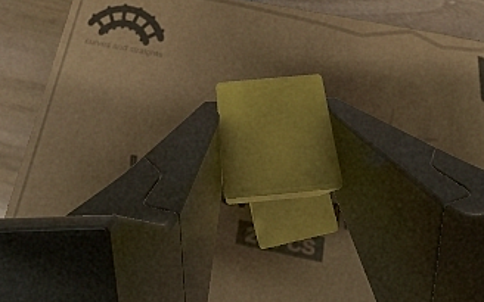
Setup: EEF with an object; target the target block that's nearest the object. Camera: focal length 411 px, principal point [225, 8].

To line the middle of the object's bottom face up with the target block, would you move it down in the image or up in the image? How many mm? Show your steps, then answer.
Leading end at [267, 150], target block at [290, 197]
Gap along the axis ≈ 21.9 mm
Pushed straight on, it lands at [261, 148]
Its miss has a component of 48.8 px up in the image
Scale that way ≈ 3.32 px/mm
Offset = 48.8 / 3.32 = 14.7 mm
=> 14.7 mm down
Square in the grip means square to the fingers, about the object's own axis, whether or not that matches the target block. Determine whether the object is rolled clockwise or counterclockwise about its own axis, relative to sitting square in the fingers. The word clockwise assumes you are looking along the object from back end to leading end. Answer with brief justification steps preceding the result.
Across its leading end, its midline runs from [222, 154] to [313, 146]
Square in the fingers, that would run from [222, 151] to [313, 148]
So it's rolled about 3° counterclockwise
=> counterclockwise
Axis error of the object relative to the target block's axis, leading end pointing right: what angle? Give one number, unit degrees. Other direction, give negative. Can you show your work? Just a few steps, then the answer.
Leading end at [267, 150]
20 mm back along its center line: [274, 136]
If it were straight, that would be at [275, 152]
The difference has a component of 0.6 px left
At about 4.3 px/mm, that's 0.6 / 4.3 = 0.1 mm
Its back end leans asin(0.1 / 20) = 0° that way
=> 0
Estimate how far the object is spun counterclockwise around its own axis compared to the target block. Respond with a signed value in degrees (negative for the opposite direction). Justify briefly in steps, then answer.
Across its leading end, its midline runs from [222, 154] to [313, 146]
Matched to the target block, that would run from [223, 160] to [311, 140]
So it's rolled about 7° clockwise
=> -7
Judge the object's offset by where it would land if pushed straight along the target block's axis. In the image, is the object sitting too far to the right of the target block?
No
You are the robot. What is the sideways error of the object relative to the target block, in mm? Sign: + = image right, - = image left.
-8.5 mm
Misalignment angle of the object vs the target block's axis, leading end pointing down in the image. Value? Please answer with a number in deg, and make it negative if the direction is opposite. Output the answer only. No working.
10
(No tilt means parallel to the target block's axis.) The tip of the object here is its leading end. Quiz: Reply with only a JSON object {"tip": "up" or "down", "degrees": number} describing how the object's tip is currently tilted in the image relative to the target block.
{"tip": "down", "degrees": 10}
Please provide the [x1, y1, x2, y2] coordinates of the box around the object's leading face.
[218, 101, 321, 204]
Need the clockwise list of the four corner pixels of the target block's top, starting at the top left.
[241, 163], [317, 146], [340, 231], [260, 250]
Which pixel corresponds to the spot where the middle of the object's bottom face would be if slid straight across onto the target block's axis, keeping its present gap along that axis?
[301, 208]
